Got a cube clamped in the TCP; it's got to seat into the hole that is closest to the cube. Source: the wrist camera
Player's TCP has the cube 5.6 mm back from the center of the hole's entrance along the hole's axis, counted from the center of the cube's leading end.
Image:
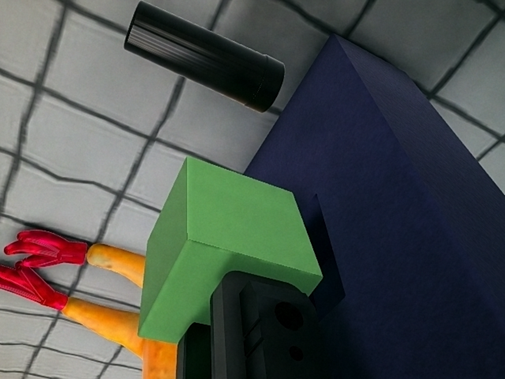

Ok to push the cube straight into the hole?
No. Turn the cube 6.1 degrees clockwise, as seen from its rear end. Then push it straight in.

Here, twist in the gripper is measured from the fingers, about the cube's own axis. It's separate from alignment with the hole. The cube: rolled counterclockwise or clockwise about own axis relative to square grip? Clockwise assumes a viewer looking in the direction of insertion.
Counterclockwise
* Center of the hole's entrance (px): (294, 277)
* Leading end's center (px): (277, 271)
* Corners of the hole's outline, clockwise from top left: (316, 192), (345, 296), (271, 368), (260, 264)
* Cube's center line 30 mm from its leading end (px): (182, 245)
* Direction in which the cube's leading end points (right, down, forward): [0.89, 0.30, 0.35]
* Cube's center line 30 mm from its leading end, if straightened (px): (183, 243)
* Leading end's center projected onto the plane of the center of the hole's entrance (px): (293, 276)
